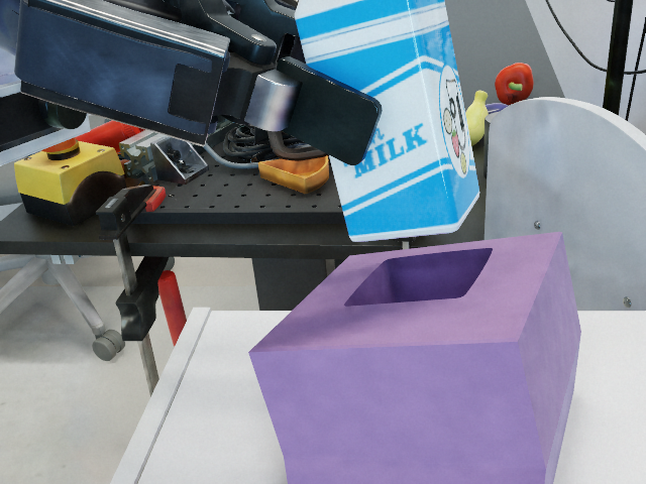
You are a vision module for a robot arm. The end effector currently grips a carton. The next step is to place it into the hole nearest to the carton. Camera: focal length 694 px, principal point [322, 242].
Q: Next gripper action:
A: Turn the carton 2.4° clockwise, as seen from its rear end. Shift the carton 3.9 mm left and 4.6 mm towards the camera. Then guide it straight in.

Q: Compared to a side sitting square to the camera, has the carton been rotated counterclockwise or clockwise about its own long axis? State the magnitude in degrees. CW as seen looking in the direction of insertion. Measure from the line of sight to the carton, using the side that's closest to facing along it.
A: 19.6° clockwise

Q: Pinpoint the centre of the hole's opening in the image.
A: [420, 275]

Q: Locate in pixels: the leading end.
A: [417, 219]

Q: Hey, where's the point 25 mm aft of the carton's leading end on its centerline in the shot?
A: [403, 152]

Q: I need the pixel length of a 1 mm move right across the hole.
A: 2.8

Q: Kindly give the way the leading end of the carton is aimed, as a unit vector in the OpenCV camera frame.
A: [0.24, 0.93, 0.29]

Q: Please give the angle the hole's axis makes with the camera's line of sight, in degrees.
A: 69.9

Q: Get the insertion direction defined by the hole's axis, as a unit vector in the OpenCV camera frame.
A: [0.27, 0.93, 0.26]

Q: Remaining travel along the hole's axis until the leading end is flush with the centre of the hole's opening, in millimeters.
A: 19.1 mm

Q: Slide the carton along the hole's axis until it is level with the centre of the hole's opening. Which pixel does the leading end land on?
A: [430, 268]

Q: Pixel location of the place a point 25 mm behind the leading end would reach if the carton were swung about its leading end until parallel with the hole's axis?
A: [400, 152]

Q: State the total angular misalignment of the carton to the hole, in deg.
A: 2.3
